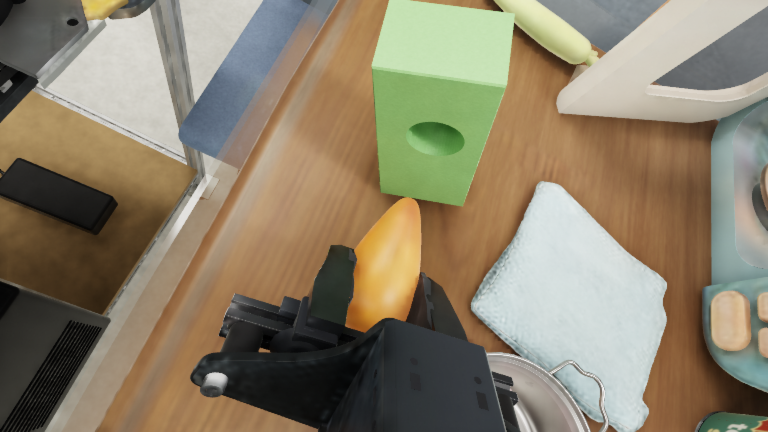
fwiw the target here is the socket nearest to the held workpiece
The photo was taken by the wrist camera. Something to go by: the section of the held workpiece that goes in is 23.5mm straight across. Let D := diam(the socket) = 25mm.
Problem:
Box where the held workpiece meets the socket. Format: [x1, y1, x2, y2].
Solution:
[320, 90, 610, 380]
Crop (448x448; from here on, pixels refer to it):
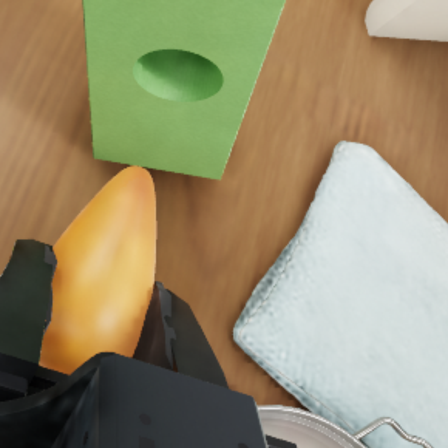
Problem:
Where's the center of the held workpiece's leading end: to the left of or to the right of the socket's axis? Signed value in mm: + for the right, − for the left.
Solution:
-5
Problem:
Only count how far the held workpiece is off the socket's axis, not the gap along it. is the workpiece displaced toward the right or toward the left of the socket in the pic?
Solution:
toward the left
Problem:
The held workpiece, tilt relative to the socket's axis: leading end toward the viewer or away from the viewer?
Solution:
Toward
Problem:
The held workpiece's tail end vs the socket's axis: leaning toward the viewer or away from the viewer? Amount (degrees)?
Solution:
11° away
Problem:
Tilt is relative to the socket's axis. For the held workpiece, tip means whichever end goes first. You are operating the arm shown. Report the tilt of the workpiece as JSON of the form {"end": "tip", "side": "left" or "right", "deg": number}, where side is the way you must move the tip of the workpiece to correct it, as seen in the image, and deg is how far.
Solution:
{"end": "tip", "side": "left", "deg": 10}
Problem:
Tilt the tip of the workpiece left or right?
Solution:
Left
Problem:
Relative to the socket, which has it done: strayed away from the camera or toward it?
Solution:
away
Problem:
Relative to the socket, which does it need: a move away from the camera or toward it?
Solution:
toward
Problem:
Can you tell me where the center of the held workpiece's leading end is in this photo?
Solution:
(141, 167)
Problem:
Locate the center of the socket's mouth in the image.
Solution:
(177, 77)
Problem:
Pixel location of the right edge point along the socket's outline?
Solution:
(222, 84)
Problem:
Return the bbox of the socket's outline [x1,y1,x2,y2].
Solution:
[132, 49, 223, 101]
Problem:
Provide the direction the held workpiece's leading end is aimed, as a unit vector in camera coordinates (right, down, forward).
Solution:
[0.36, -0.92, 0.18]
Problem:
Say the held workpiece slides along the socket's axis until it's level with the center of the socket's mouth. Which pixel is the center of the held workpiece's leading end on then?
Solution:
(156, 89)
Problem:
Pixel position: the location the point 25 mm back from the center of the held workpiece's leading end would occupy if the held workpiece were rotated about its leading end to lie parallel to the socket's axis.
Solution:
(124, 253)
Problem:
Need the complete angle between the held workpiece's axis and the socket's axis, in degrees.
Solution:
15
